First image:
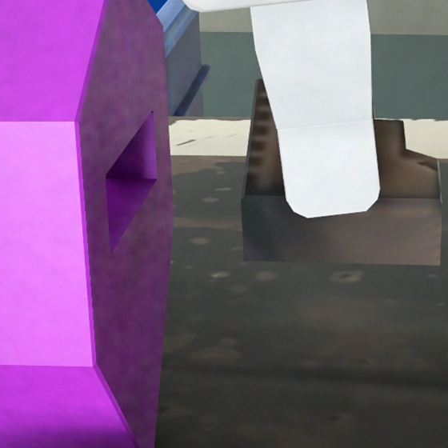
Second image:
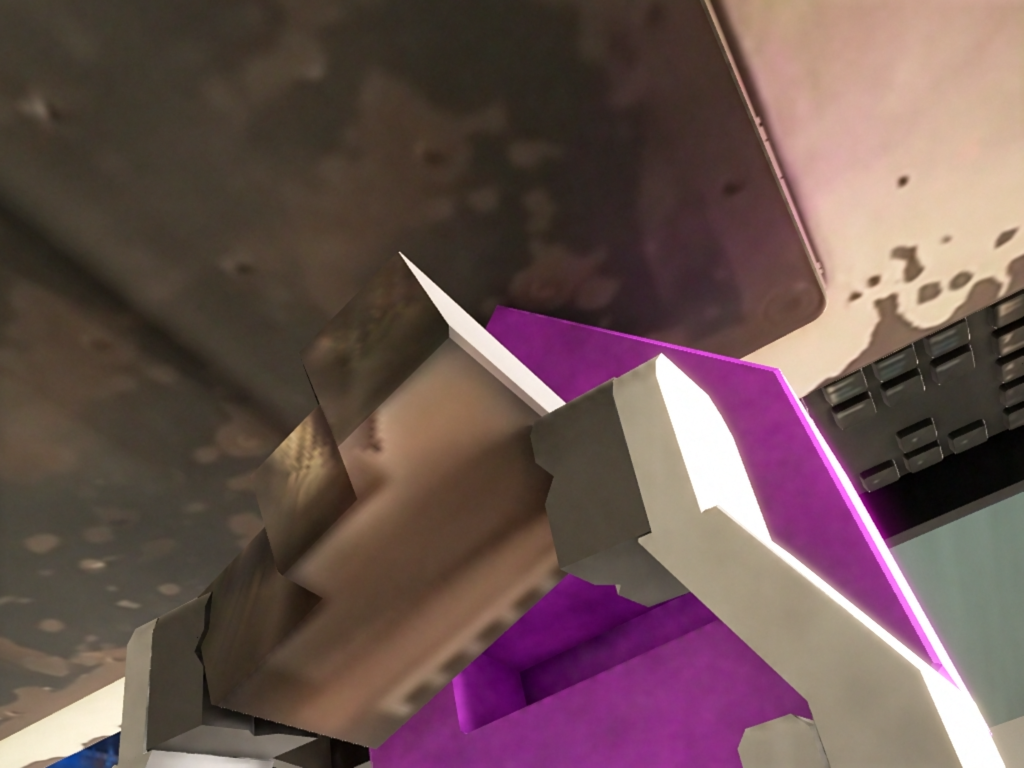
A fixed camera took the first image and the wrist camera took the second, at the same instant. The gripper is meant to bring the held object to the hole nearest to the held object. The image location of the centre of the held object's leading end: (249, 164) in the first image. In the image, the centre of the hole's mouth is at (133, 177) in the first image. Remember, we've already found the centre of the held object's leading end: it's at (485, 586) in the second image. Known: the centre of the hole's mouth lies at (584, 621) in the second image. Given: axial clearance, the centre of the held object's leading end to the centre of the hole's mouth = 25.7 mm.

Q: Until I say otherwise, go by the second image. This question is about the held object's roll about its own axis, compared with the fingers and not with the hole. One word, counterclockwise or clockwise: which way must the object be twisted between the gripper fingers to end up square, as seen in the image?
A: clockwise
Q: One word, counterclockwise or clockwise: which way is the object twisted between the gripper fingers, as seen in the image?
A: counterclockwise
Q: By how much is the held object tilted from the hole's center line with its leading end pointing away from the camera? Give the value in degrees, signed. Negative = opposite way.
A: -2.9
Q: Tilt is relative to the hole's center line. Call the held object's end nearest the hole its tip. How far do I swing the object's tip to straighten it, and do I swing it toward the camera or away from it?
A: 2.9°, away from the camera
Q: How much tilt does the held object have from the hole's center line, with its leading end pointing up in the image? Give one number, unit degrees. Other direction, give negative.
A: +1.9
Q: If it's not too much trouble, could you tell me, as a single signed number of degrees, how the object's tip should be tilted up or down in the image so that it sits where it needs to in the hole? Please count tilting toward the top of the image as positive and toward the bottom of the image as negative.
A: -1.9°
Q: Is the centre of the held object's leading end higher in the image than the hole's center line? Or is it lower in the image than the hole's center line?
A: lower
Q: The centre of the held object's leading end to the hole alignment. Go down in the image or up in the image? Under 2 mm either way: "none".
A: up
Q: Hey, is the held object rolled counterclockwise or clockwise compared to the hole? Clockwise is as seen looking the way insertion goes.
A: counterclockwise
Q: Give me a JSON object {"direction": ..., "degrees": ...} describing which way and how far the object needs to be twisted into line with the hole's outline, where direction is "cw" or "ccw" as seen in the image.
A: {"direction": "cw", "degrees": 15.8}
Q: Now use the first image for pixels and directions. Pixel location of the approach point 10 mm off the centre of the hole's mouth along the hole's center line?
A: (178, 177)
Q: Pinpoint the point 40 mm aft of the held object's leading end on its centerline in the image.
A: (434, 164)
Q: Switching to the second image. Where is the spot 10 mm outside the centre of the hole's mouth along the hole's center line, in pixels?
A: (552, 600)
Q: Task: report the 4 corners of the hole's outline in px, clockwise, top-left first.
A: (444, 635), (711, 503), (753, 603), (461, 736)
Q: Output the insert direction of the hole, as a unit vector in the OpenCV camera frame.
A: [0.52, 0.48, 0.70]
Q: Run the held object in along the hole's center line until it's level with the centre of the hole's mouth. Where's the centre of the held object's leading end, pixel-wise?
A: (577, 640)
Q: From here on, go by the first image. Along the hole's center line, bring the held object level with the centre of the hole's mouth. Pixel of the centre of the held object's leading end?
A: (134, 164)
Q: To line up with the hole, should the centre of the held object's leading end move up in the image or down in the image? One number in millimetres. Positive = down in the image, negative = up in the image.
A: +3
